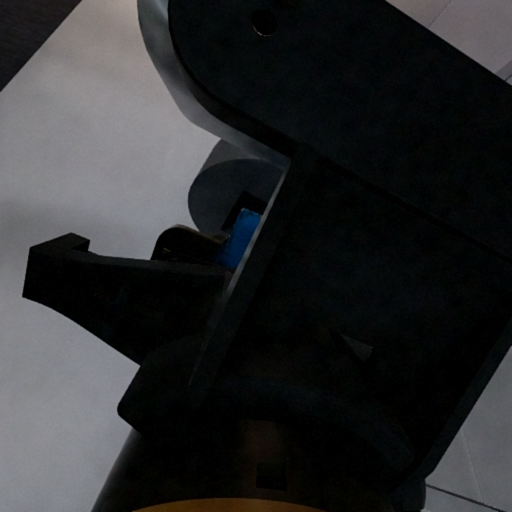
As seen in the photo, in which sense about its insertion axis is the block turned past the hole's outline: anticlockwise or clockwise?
anticlockwise
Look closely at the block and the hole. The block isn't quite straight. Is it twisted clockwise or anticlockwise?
anticlockwise
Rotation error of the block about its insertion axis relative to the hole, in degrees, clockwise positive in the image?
-6.3
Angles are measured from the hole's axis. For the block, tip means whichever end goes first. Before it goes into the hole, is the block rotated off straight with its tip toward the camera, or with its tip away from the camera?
It's rotated with its tip toward the camera.
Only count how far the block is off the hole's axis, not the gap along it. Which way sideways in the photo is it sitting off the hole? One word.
right
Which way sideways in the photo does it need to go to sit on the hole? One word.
left
